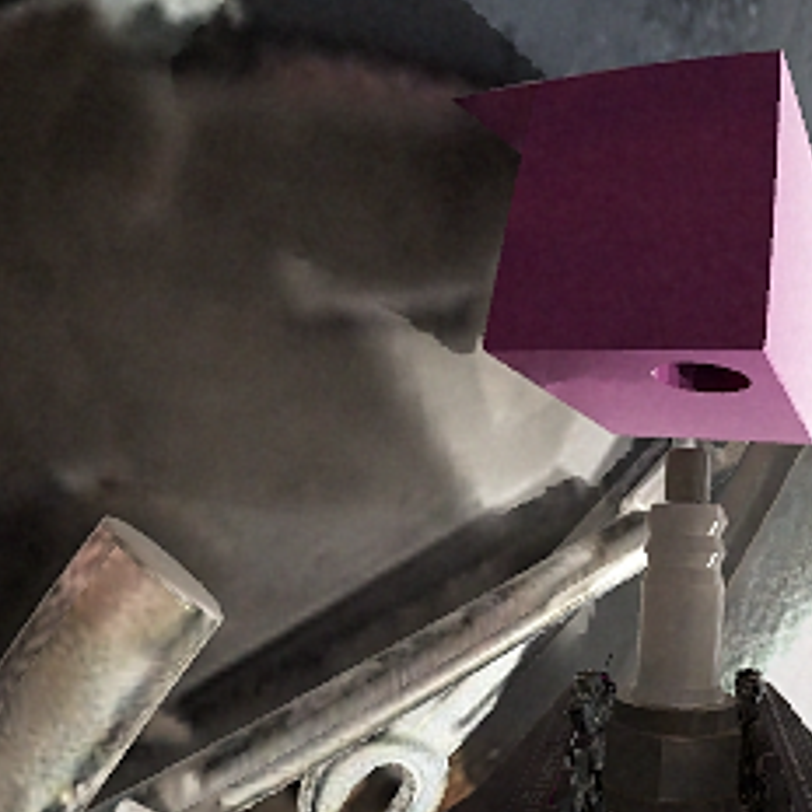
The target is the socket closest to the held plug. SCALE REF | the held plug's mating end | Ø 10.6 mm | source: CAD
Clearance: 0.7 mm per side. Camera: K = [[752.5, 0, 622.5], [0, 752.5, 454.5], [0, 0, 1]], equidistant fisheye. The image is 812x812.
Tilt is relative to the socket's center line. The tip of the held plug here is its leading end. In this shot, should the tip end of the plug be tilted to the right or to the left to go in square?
It should be tilted to the right.
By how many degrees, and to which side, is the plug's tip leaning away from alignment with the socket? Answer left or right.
4 degrees, left
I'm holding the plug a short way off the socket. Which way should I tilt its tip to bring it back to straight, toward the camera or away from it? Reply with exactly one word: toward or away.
away
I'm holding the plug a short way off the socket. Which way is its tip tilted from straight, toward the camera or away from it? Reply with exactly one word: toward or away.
toward
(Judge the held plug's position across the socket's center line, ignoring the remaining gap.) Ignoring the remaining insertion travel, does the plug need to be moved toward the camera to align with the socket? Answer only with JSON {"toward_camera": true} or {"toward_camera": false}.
{"toward_camera": true}
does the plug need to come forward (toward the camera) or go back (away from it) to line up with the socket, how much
forward, 7.6 mm
